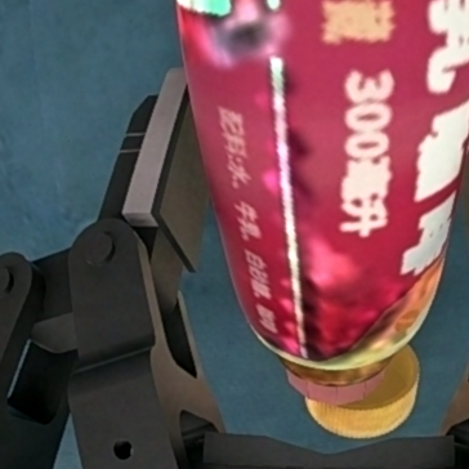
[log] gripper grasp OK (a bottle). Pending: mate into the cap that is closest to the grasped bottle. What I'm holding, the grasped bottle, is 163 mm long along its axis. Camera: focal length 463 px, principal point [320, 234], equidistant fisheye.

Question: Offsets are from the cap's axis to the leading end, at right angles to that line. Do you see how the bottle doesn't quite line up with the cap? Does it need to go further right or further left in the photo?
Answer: It needs to go further right.

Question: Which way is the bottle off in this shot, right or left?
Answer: It's off to the left.

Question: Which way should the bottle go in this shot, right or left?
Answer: It should go right.

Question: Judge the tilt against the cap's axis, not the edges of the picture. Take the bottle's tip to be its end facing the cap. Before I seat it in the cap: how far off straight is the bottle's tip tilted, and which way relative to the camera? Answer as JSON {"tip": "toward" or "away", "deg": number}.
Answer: {"tip": "away", "deg": 11}

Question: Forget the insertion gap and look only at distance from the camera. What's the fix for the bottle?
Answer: Move it away from the camera.
